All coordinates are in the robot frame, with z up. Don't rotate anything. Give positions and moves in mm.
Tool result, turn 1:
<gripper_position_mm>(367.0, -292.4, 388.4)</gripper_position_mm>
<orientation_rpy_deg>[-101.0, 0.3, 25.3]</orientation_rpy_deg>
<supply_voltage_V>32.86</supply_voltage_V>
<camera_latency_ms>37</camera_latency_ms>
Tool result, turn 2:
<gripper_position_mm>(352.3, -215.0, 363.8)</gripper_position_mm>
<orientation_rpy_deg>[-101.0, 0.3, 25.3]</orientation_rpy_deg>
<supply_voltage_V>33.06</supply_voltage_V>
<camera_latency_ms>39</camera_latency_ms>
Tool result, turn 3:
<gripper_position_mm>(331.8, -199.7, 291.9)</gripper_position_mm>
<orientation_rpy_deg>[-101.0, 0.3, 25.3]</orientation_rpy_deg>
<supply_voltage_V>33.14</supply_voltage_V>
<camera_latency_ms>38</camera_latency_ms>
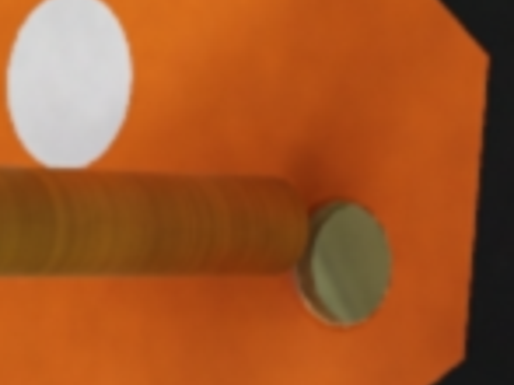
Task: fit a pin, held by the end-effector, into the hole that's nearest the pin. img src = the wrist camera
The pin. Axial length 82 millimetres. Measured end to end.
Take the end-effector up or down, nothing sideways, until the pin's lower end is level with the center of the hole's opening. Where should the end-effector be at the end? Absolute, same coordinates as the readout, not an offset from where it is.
(331.8, -199.7, 289.5)
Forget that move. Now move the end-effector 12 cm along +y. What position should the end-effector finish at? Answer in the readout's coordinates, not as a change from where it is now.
(331.8, -79.7, 291.9)
